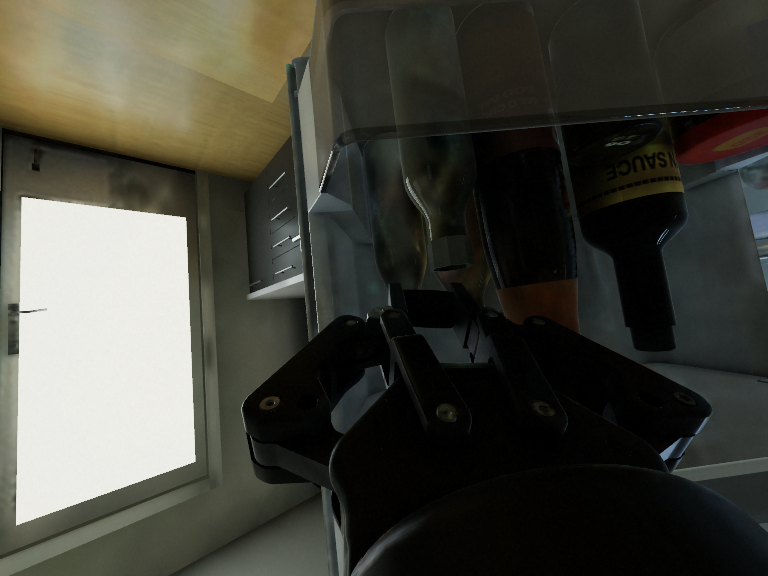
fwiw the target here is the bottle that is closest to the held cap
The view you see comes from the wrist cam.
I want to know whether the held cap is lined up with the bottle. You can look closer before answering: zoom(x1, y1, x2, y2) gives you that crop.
zoom(320, 210, 470, 360)
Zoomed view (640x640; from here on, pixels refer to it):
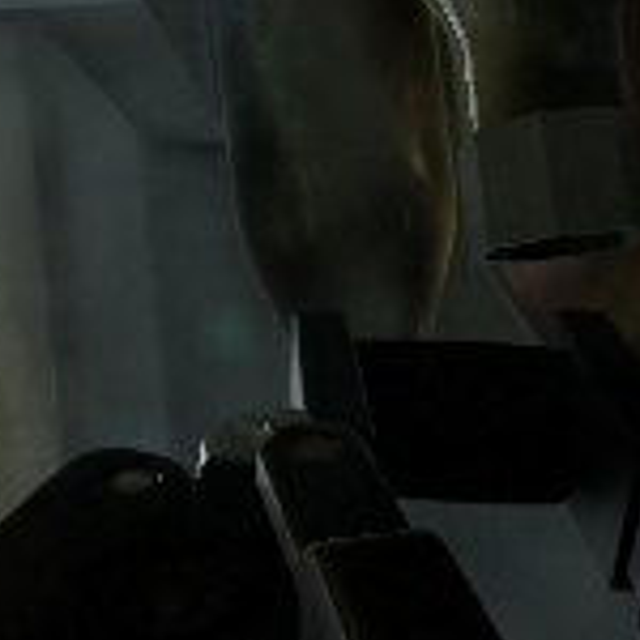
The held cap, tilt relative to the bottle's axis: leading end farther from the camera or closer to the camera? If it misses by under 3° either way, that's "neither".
neither
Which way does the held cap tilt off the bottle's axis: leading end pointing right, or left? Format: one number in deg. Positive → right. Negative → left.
10
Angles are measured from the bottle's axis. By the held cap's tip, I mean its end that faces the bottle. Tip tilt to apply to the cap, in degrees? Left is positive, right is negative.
+10°
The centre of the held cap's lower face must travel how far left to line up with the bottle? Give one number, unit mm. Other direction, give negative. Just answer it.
-15.3
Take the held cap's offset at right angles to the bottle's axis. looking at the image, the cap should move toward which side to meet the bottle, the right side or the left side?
the right side
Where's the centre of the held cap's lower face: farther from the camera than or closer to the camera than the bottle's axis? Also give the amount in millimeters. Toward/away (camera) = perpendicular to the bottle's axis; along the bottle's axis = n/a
Can't tell exactly from this view: probably between 24.0 mm closer and 6.0 mm closer. I'd look again from closer, or from another side.
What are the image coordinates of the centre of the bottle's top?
(562, 248)
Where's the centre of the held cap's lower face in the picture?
(460, 345)
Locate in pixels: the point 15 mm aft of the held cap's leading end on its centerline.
(455, 457)
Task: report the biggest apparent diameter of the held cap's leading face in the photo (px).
234
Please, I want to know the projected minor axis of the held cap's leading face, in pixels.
10
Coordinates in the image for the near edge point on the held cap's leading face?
(453, 339)
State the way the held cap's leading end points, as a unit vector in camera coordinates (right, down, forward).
[0.05, -1.00, 0.04]
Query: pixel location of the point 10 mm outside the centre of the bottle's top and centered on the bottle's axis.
(572, 319)
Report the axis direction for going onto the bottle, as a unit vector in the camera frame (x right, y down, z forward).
[-0.12, -0.99, 0.09]
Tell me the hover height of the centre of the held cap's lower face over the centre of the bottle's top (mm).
12.1
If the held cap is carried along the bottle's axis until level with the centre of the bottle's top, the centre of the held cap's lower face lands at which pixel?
(448, 256)
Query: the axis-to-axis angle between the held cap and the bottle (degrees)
10
